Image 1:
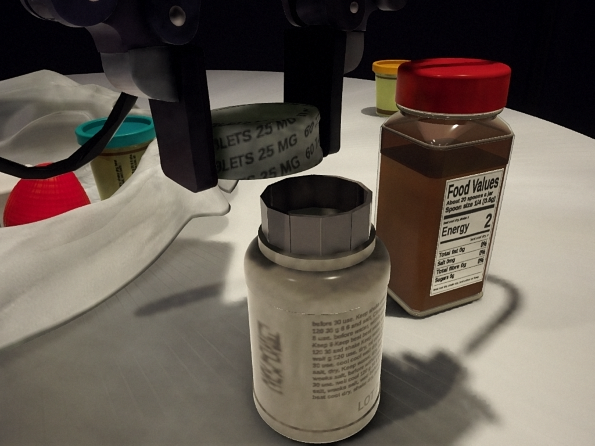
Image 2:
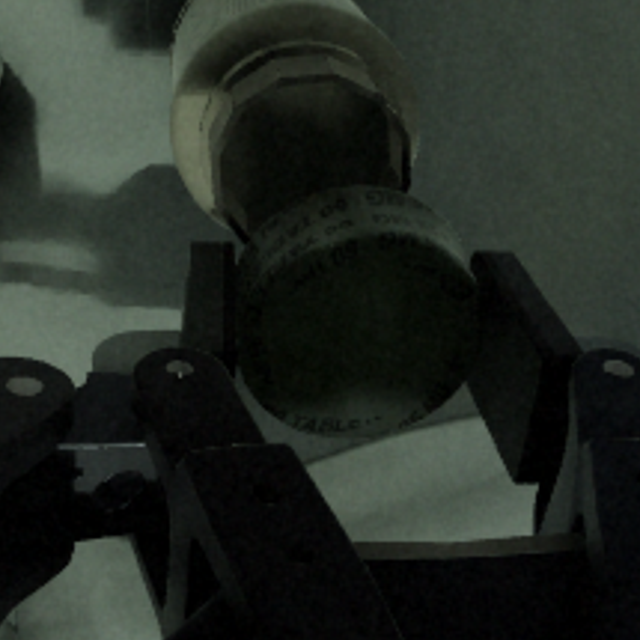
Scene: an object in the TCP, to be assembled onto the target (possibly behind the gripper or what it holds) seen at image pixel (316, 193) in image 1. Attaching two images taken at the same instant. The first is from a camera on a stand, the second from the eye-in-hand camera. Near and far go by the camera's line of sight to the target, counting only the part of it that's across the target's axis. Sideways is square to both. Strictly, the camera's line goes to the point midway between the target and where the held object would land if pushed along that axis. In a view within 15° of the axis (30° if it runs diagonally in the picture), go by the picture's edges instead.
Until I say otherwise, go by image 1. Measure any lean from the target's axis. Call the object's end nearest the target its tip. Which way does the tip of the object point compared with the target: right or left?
Right
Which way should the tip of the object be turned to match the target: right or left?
Left
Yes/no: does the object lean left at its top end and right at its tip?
yes
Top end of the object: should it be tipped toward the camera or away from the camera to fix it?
toward
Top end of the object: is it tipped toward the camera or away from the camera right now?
away
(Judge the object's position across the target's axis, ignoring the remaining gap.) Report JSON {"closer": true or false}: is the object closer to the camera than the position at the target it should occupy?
{"closer": false}
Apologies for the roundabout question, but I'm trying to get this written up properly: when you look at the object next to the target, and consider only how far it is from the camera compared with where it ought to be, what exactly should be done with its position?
Move it closer to the camera
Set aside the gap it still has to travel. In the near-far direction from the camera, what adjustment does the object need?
Move it nearer the camera.
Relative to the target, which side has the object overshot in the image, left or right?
Left
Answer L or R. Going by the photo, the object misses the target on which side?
L
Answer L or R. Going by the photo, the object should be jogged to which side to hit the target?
R
